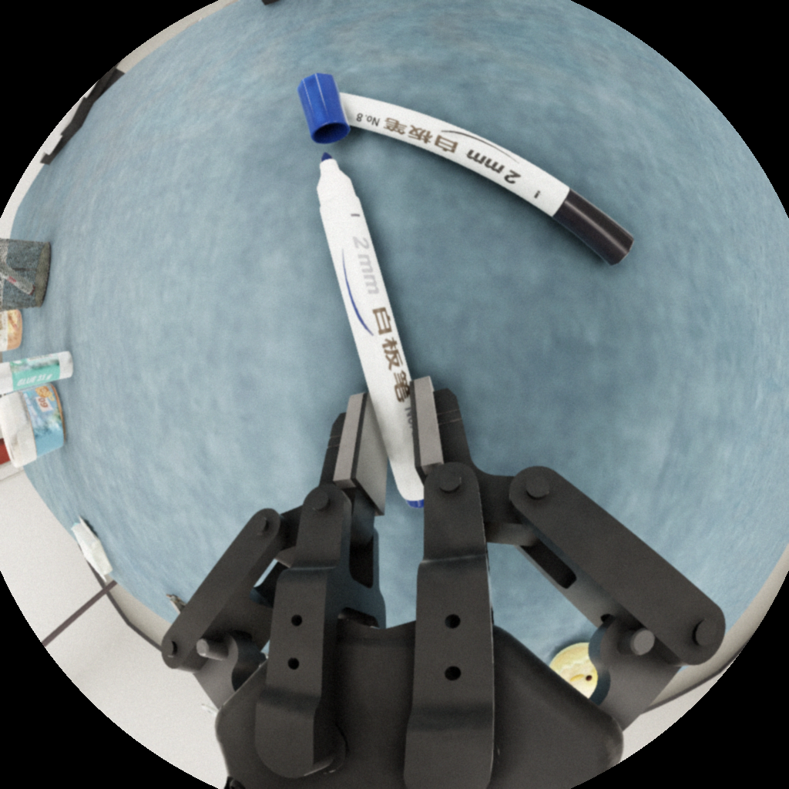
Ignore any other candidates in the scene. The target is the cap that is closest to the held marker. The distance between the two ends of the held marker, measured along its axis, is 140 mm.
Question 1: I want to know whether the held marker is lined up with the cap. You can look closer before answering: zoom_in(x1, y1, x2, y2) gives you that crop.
zoom_in(260, 70, 400, 210)
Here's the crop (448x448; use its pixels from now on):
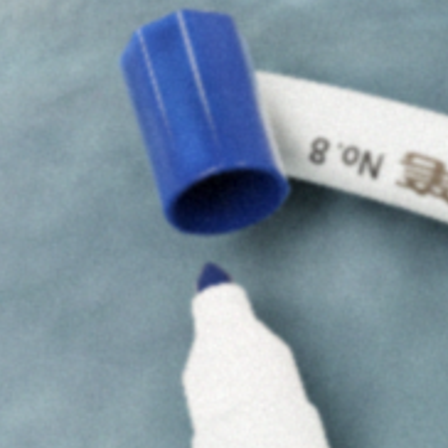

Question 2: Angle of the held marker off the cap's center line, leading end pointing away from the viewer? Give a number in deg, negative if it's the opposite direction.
5.9

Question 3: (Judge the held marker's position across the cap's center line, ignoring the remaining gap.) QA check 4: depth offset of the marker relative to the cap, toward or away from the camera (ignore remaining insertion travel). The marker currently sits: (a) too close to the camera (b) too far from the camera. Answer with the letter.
b

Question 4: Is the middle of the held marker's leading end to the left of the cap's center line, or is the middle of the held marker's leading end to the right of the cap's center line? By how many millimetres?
left, 4 mm

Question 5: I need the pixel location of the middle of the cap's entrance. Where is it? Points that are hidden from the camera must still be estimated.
(227, 202)

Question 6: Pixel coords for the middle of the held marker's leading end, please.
(209, 266)

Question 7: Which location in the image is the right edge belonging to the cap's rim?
(281, 188)

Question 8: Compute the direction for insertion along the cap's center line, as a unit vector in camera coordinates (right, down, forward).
[-0.26, -0.93, -0.27]

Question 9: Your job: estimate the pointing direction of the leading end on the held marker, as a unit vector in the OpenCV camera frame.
[-0.27, -0.95, -0.16]

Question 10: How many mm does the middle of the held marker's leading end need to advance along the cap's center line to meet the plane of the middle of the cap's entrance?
5 mm

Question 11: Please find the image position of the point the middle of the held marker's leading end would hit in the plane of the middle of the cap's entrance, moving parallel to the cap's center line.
(200, 235)
